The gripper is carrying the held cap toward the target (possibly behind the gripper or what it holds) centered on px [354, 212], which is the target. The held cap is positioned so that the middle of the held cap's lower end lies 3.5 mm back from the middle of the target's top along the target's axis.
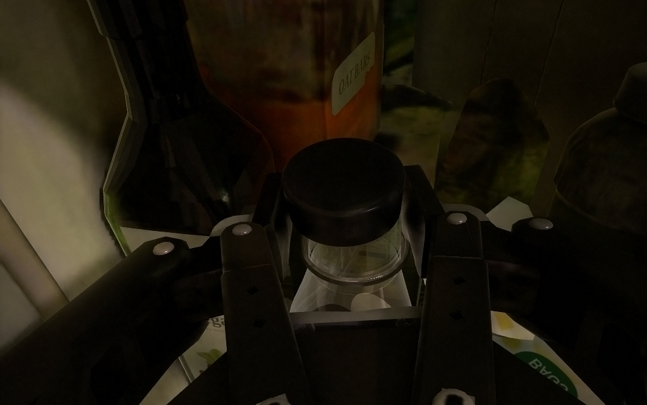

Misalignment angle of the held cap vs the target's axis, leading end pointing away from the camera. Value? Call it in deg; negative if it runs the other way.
3

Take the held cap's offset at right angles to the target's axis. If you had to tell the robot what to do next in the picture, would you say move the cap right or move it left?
I'd say move it right.

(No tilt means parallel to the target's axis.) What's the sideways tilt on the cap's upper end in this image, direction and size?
Left, 2°

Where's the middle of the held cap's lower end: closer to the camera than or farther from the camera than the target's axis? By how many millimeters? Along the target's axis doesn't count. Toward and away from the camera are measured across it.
1 mm closer
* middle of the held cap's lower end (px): (344,206)
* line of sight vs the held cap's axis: 47°
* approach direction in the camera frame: [0.05, 0.78, 0.63]
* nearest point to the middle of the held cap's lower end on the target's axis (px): (354,204)
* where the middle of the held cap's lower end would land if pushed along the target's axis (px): (344,213)
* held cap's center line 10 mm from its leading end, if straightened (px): (344,182)
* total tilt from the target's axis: 4°
